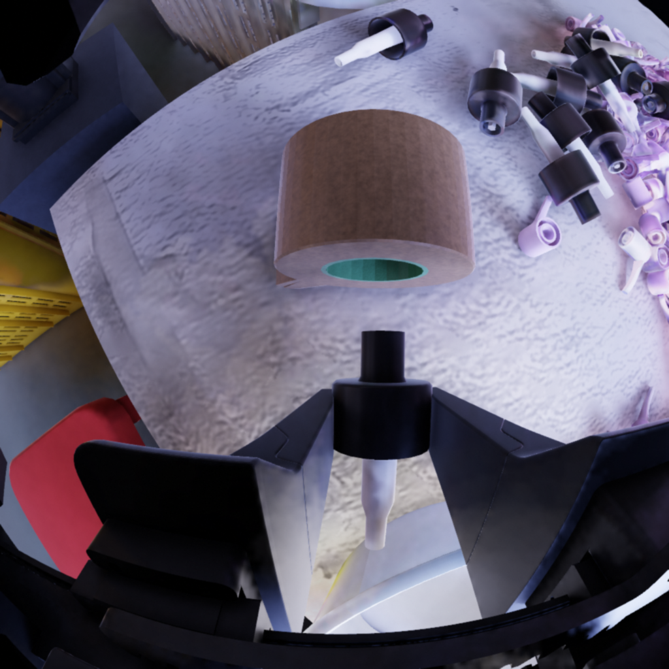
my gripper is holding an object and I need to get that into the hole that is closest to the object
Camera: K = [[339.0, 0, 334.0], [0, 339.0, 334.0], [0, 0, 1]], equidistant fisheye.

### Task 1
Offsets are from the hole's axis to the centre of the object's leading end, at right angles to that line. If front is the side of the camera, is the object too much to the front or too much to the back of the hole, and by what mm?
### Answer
Too much to the front, 7.3 mm.
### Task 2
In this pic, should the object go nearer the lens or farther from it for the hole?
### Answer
Farther
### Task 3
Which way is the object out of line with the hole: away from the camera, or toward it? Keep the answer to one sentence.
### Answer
It is out of line toward the camera.
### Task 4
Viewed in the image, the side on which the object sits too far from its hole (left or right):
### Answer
Right
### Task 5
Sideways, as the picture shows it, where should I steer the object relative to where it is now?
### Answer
Further left
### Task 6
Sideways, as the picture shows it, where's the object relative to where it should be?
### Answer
Too far right
